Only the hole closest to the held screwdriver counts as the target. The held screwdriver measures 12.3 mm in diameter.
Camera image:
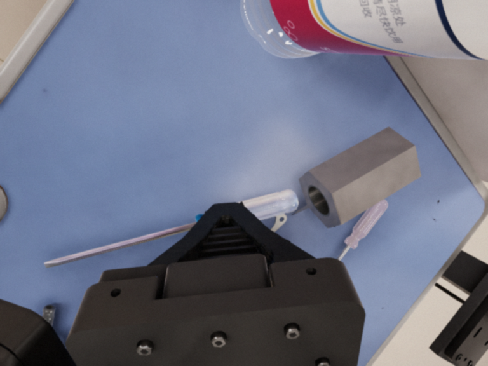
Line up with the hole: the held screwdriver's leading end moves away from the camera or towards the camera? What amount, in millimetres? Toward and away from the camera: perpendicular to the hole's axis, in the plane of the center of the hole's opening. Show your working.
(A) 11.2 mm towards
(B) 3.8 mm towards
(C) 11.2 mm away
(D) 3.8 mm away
Leading end at [296, 198], hole at [318, 200]
Gap along the axis ≈ 8.9 mm
Pushed straight in, it lands at [309, 191]
Its miss has a component of 2.7 px away from the camera
Scale that way ≈ 0.71 px/mm
Offset = 2.7 / 0.71 = 3.8 mm
=> B
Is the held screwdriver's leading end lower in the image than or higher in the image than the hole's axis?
Higher
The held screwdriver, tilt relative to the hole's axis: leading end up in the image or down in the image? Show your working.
Leading end at [296, 198]
50 mm back along its center line: [207, 222]
If it were straight, that would be at [216, 244]
The difference has a component of 23.1 px up in the image
At about 1.95 px/mm, that's 23.1 / 1.95 = 11.8 mm
Its tail end leans asin(11.8 / 50) = 14° that way, so its leading end points down in the image
=> Down
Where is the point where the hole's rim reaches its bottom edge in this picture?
[326, 214]
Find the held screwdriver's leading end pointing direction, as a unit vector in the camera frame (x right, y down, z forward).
[0.95, -0.23, 0.22]
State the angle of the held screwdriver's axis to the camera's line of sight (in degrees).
70
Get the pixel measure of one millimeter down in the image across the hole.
1.9
